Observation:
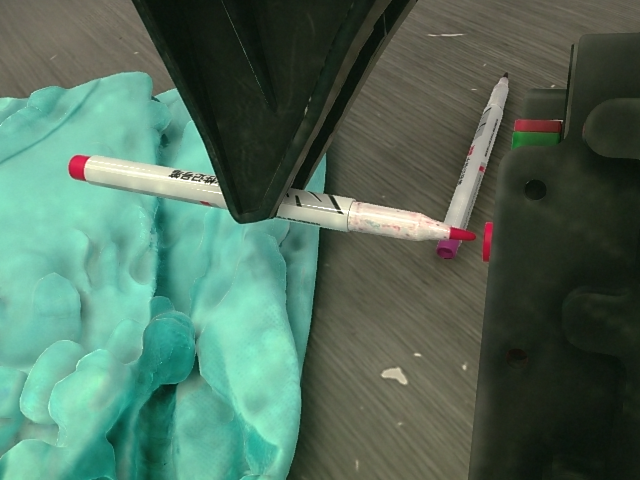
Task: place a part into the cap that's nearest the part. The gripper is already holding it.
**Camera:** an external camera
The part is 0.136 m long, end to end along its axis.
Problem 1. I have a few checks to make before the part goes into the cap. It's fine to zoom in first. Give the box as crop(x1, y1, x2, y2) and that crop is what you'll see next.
crop(360, 180, 510, 330)
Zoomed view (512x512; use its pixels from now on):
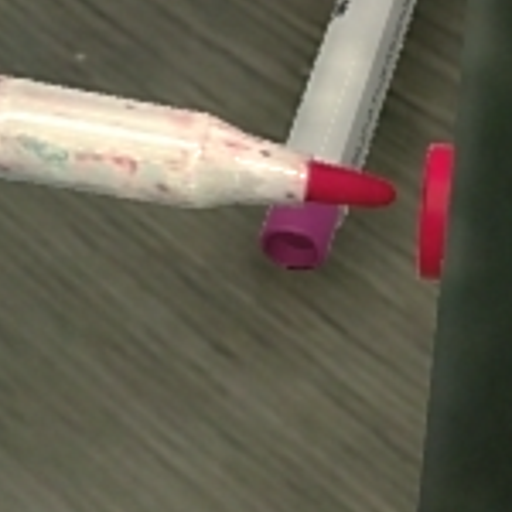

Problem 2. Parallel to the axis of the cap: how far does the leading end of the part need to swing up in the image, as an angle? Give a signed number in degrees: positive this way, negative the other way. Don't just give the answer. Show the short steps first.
Leading end at (395, 196)
20 mm back along its center line: (155, 153)
If it were straight, that would be at (153, 175)
The difference has a component of 21.9 px up in the image
At about 11.79 px/mm, that's 21.9 / 11.79 = 1.9 mm
Its tail end leans asin(1.9 / 20) = 5° that way, so its leading end points down in the image
Answer: 5

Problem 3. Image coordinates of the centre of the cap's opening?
(424, 211)

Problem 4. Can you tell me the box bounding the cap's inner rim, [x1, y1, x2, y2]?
[418, 154, 430, 269]

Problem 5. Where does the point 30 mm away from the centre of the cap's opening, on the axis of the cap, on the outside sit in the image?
(54, 179)

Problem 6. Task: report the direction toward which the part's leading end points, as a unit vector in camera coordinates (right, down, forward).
[0.94, 0.18, -0.29]

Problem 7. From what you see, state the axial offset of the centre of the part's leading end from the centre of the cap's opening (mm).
2.6 mm

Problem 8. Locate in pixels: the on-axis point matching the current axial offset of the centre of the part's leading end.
(390, 209)

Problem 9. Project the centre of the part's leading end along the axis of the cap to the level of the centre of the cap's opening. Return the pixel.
(428, 198)
